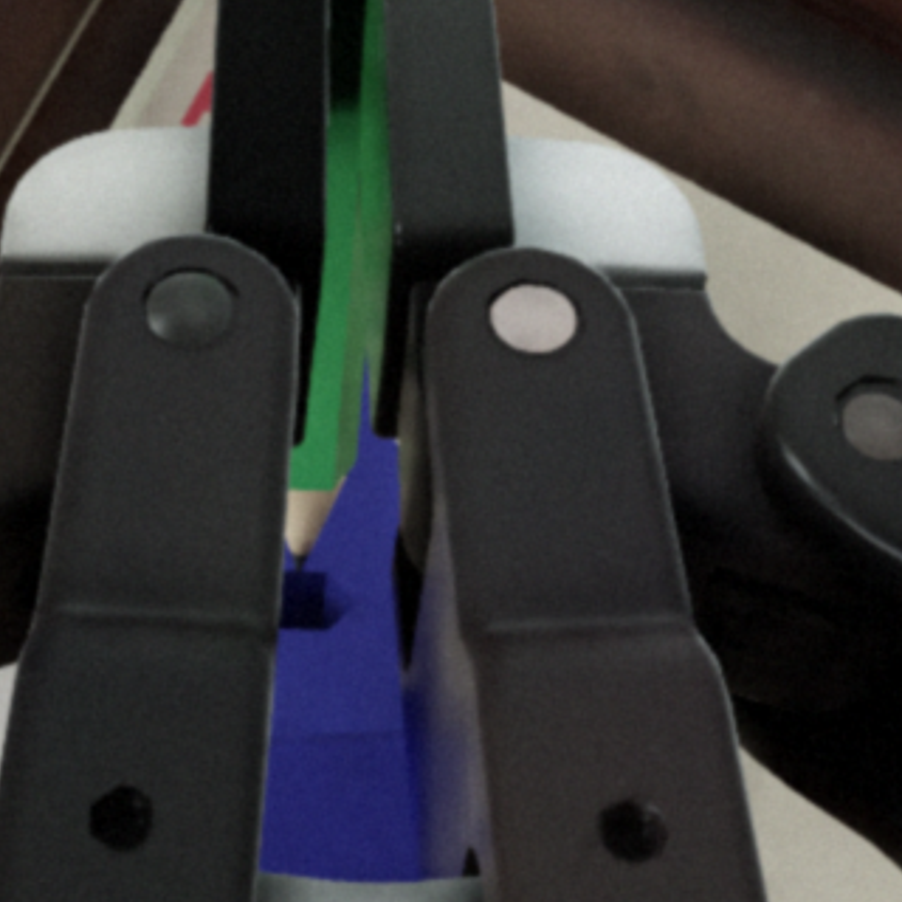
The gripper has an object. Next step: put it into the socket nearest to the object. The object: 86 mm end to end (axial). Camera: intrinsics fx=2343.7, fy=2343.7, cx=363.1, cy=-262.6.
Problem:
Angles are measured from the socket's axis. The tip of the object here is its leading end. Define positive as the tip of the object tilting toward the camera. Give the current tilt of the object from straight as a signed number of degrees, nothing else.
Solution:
-8
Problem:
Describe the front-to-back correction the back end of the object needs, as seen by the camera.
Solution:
Leaning away from the camera
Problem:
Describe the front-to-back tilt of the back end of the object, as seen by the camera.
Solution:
Leaning toward the camera
